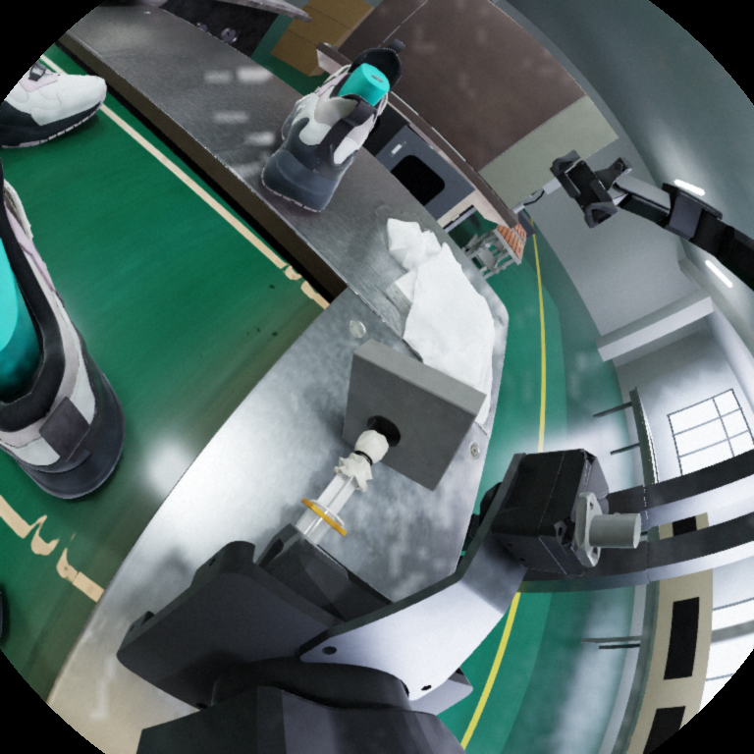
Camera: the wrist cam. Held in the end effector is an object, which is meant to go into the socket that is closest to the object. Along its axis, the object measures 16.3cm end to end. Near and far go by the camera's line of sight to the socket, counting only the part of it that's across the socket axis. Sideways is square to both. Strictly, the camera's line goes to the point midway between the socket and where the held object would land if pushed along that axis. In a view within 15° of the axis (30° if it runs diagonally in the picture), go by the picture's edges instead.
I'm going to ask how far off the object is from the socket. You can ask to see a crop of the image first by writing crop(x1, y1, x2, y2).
crop(340, 400, 470, 530)
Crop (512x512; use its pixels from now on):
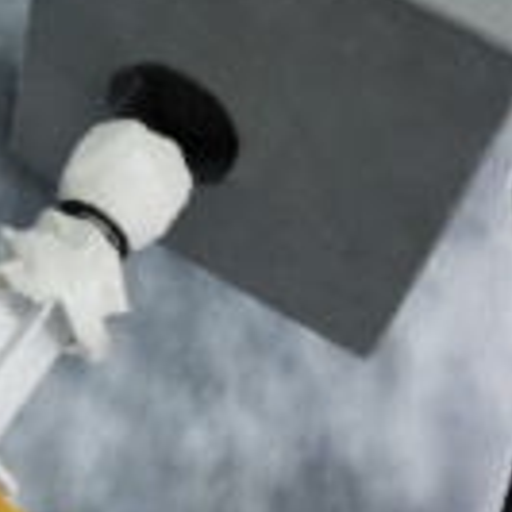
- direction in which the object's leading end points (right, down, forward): [0.51, -0.61, 0.60]
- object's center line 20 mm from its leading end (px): (90,236)
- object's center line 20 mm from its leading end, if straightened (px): (89,225)
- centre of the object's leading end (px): (156,145)
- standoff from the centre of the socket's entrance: 3.0 mm
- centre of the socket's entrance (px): (171,125)
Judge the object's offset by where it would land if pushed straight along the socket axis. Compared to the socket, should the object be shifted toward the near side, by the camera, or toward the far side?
Toward the near side, 2.8 mm.
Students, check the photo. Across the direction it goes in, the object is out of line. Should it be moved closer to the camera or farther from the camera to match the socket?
Closer
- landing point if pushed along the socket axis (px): (165,133)
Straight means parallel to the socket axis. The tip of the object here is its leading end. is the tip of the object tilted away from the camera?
no
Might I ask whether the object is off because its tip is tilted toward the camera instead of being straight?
Yes
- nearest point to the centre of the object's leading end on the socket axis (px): (162,137)
